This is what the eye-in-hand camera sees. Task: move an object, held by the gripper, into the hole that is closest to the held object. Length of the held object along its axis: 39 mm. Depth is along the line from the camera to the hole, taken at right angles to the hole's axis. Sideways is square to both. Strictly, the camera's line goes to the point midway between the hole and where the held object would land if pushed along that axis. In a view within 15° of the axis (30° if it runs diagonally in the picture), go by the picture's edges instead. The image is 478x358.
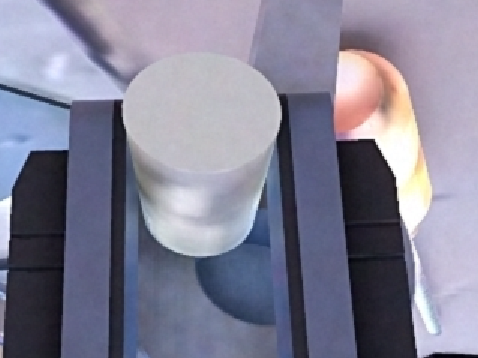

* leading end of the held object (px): (198,214)
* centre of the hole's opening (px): (266,266)
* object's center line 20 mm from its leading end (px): (200,167)
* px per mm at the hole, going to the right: 6.9
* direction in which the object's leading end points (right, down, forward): [0.03, 0.28, 0.96]
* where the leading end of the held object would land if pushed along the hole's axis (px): (197,219)
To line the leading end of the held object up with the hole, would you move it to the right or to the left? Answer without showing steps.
right
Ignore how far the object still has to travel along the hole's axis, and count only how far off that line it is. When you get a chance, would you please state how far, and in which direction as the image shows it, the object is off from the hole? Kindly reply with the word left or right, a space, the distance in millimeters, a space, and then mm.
left 12.1 mm
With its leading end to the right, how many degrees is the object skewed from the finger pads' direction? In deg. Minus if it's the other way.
-1
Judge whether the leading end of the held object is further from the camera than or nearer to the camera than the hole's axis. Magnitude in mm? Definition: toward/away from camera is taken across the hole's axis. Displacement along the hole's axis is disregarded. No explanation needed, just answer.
further, 2.4 mm
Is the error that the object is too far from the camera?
Yes
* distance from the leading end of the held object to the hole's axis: 12.3 mm
